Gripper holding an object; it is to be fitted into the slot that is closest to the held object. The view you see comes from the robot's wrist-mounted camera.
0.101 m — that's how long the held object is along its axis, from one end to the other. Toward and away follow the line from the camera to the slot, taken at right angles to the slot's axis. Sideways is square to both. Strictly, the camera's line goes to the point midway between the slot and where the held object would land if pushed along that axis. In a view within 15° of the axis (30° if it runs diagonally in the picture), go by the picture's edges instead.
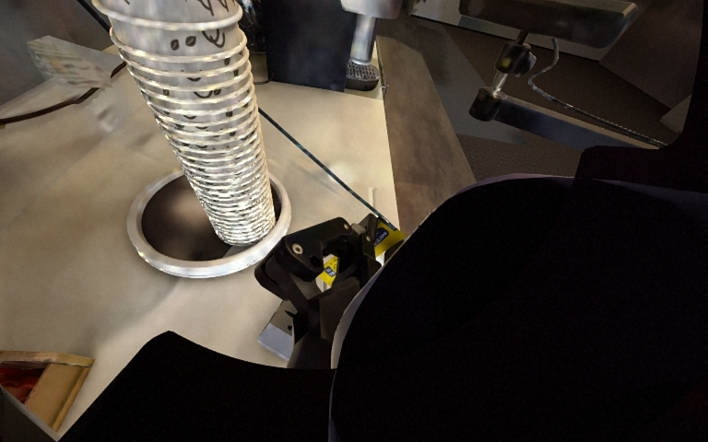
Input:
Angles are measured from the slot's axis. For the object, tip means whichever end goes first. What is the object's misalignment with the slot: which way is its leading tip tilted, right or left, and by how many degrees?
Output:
Left, 9 degrees
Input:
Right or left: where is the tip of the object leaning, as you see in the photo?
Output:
left
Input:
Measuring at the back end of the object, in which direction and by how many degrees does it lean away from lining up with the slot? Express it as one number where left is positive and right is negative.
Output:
-9°
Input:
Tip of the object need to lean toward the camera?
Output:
Yes
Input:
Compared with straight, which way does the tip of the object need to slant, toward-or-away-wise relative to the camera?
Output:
Toward the camera
